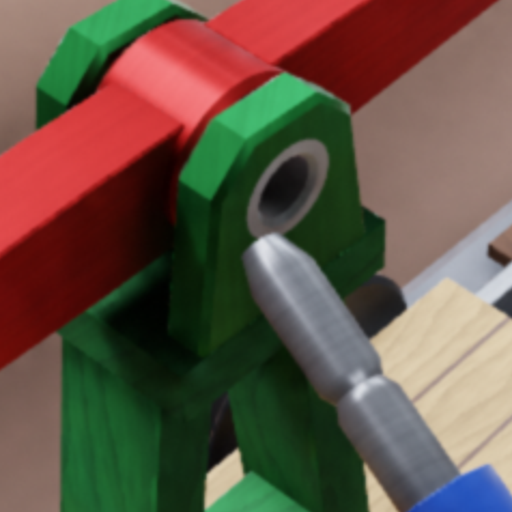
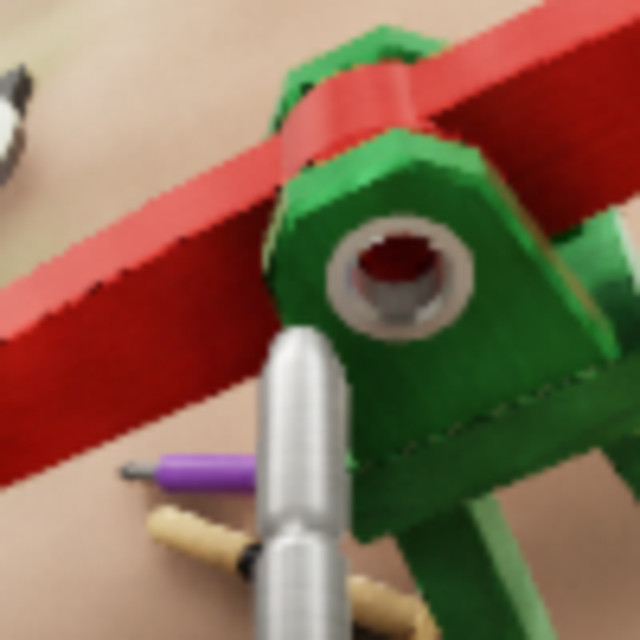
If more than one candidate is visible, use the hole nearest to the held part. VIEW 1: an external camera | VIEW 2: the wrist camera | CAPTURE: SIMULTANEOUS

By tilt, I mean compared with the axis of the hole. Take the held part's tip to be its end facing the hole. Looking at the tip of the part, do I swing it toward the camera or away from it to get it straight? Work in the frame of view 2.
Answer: Away
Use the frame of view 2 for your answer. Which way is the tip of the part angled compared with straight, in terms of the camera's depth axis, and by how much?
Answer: Toward the camera, 22.9°
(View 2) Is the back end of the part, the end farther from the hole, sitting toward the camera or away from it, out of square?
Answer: Away from it
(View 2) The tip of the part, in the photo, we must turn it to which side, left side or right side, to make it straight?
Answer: left
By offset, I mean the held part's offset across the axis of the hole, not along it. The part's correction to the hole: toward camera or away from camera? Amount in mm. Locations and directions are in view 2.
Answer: Toward camera, 2.5 mm.
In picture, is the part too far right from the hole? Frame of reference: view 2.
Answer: No
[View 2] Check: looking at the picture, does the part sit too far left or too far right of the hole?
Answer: Too far left
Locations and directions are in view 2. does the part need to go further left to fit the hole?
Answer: no
